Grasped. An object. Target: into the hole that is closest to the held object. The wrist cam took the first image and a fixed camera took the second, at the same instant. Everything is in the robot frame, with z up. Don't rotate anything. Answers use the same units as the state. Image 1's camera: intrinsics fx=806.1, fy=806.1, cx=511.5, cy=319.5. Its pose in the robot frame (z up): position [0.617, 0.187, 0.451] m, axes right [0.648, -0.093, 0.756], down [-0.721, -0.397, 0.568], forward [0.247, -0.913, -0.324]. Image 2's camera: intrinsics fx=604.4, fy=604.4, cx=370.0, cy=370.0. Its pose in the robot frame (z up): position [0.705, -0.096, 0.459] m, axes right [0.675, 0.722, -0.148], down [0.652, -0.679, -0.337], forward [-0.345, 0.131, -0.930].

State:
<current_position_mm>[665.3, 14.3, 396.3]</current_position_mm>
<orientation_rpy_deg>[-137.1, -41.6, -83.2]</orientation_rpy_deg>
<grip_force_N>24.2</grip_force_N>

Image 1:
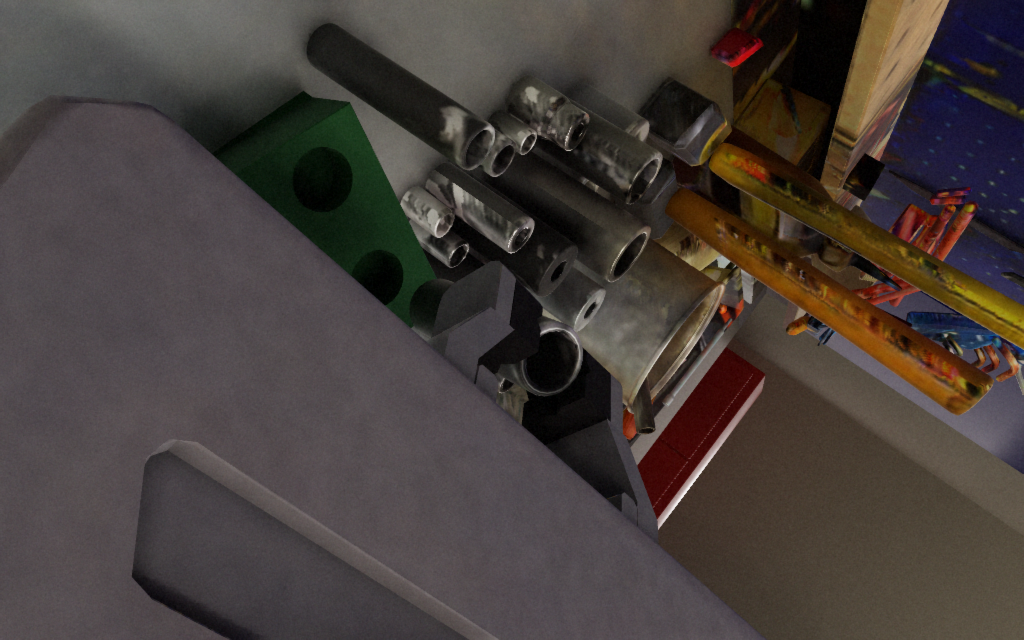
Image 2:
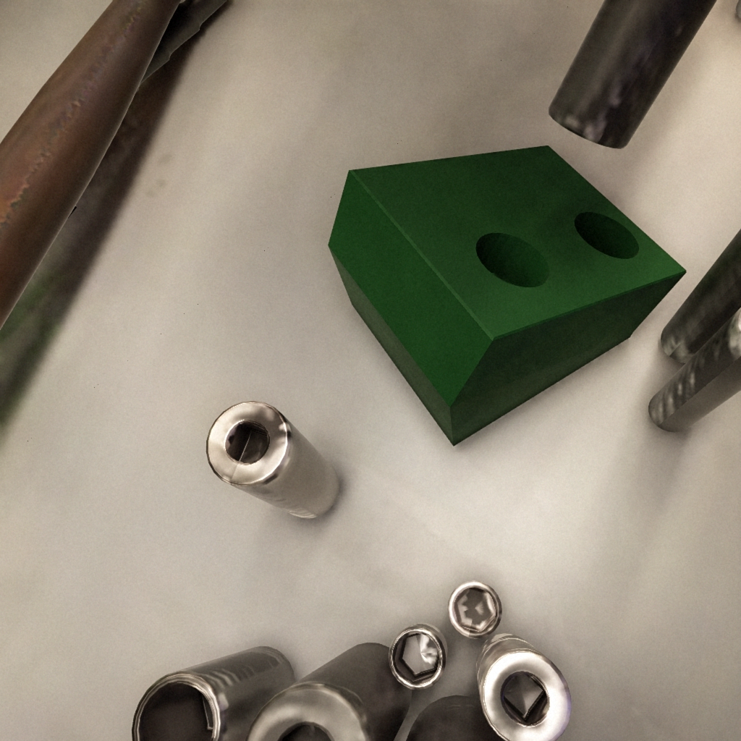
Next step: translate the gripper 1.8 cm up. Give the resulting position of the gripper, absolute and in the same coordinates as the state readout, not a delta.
[665.3, 14.3, 414.3]
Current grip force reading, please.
24.2 N
